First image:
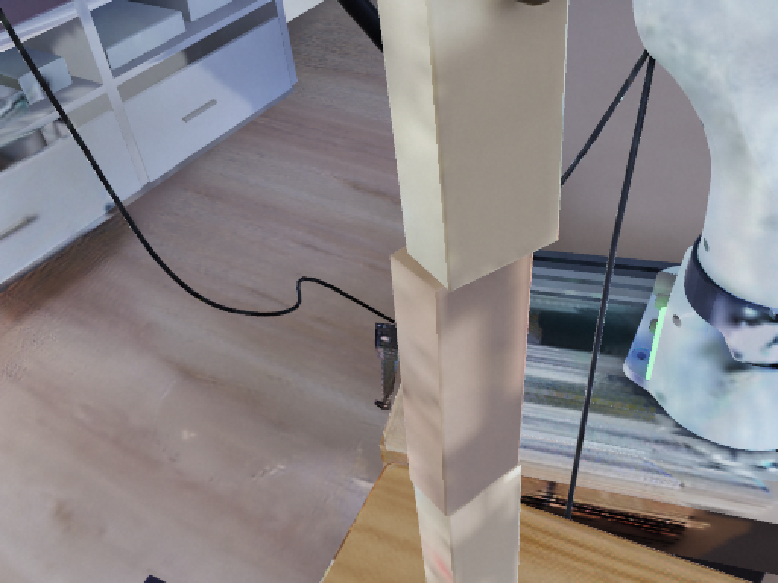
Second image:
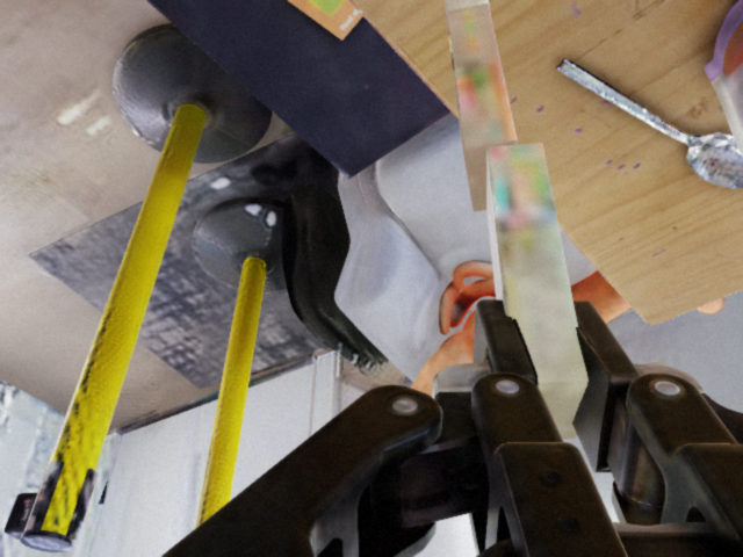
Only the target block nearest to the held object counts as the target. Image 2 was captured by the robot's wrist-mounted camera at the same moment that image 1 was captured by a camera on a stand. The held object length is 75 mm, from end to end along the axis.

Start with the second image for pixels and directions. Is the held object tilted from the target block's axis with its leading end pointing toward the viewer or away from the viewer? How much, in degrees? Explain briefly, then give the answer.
Leading end at (513, 178)
50 mm back along its center line: (534, 318)
If it were straight, that would be at (538, 317)
The difference has a component of 0.8 px away from the viewer
At about 2.55 px/mm, that's 0.8 / 2.55 = 0.3 mm
Its rear end leans asin(0.3 / 50) = 0° that way
Answer: 0 deg
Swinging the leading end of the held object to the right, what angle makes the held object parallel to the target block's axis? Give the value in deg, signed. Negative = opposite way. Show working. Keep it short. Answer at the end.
Leading end at (513, 178)
50 mm back along its center line: (534, 318)
If it were straight, that would be at (538, 317)
The difference has a component of 3.9 px to the left
At about 4.32 px/mm, that's 3.9 / 4.32 = 0.9 mm
Its rear end leans asin(0.9 / 50) = 1° that way, so its leading end points to the right
Answer: -1
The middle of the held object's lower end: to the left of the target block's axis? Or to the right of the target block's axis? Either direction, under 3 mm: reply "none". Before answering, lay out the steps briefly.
Leading end at (513, 178), target block at (494, 178)
Gap along the axis ≈ 2.1 mm
Pushed straight on, it lands at (512, 173)
Its miss has a component of 18.7 px to the right
Scale that way ≈ 3.57 px/mm
Offset = 18.7 / 3.57 = 5.2 mm
Answer: Right
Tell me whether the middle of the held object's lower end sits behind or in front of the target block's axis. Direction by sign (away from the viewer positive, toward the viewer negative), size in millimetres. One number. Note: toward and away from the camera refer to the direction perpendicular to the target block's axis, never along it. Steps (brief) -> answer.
The second image: leading end at (513, 178), target block at (494, 178)
The first image: leading end at (482, 247), target block at (462, 244)
Let g be the gap along the axis, d the offset away from the second image's camera, and s the offset to the right in the second image
s ≈ 5.2 mm
In the second image it looks 1.0 mm out along the axis: 0.66 g + 0.75 d - 0.01 s = 1.0
In the first image it looks -0.6 mm out along the axis: 0.79 g - 0.41 d - 0.46 s = -0.6
Solving: g = 2.1 mm, d = -0.4 mm
Answer: -0.4
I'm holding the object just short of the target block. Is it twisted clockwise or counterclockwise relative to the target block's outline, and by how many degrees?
Clockwise, 6 degrees.
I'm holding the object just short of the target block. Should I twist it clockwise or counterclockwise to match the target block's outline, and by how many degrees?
Counterclockwise, 6 degrees.
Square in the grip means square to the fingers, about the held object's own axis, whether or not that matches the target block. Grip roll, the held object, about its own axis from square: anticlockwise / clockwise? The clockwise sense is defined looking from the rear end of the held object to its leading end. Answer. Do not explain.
Anticlockwise
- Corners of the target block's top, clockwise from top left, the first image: (387, 253), (483, 202), (536, 235), (437, 292)
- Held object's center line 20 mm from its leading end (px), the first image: (480, 155)
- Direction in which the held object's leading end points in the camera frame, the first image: [0.10, 0.75, 0.65]
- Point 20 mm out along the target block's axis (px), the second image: (501, 227)
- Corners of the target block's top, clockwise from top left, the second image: (462, 148), (517, 139), (524, 205), (473, 213)
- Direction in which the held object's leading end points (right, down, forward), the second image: [0.03, -0.76, 0.65]
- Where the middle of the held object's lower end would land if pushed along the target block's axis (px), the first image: (482, 255)
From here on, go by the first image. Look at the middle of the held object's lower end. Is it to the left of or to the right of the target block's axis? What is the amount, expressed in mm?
3.9 mm right
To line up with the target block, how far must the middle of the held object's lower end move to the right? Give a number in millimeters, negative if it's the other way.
-3.9
